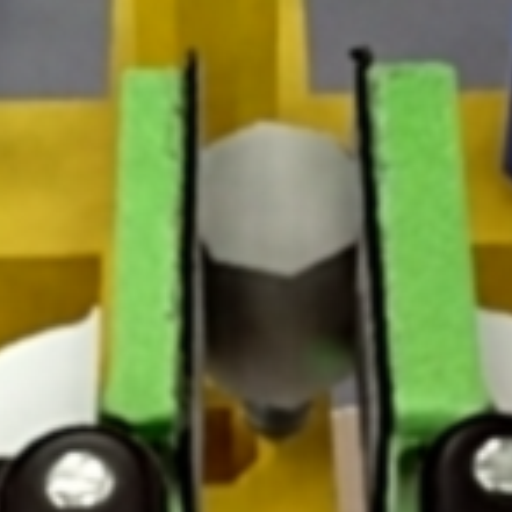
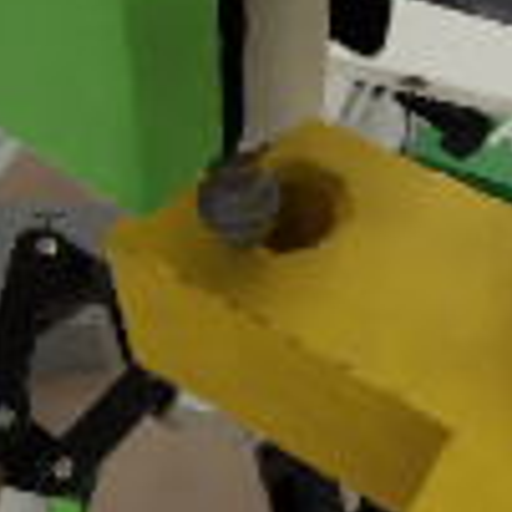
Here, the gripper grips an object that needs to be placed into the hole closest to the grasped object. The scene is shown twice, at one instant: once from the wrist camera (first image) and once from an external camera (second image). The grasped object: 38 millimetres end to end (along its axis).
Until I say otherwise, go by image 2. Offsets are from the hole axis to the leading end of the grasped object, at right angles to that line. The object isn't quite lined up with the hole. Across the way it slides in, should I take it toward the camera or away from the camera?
away

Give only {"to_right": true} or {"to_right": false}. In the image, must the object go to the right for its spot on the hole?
{"to_right": true}
